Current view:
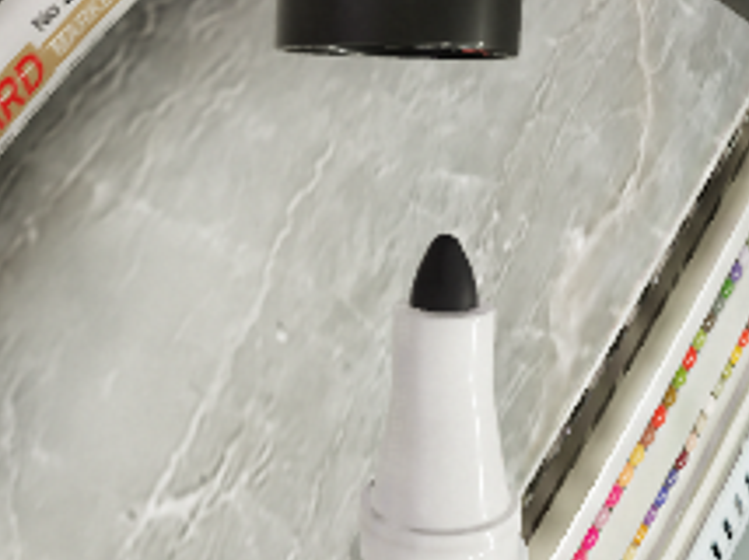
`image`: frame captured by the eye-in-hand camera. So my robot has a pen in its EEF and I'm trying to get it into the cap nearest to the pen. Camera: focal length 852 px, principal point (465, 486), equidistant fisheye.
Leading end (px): (445, 233)
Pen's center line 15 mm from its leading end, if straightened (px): (435, 442)
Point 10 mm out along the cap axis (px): (388, 219)

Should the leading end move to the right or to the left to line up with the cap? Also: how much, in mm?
3.6 mm left

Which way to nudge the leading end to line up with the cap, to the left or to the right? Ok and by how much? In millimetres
3.6 mm left

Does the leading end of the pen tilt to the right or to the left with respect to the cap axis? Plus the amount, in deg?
2° left

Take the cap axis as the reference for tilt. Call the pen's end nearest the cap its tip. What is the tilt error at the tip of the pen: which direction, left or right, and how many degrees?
Left, 2°

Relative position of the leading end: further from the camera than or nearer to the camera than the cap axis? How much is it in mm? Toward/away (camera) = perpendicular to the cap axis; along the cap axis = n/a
Unclear from this view: somewhere between 2.0 mm further and 16.0 mm further. I'd look again from closer, or from another side.
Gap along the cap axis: 11.5 mm
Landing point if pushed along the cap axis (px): (455, 59)
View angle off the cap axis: 87°
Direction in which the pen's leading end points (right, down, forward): [0.03, -0.90, -0.44]
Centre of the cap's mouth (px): (395, 52)
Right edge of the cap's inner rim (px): (503, 58)
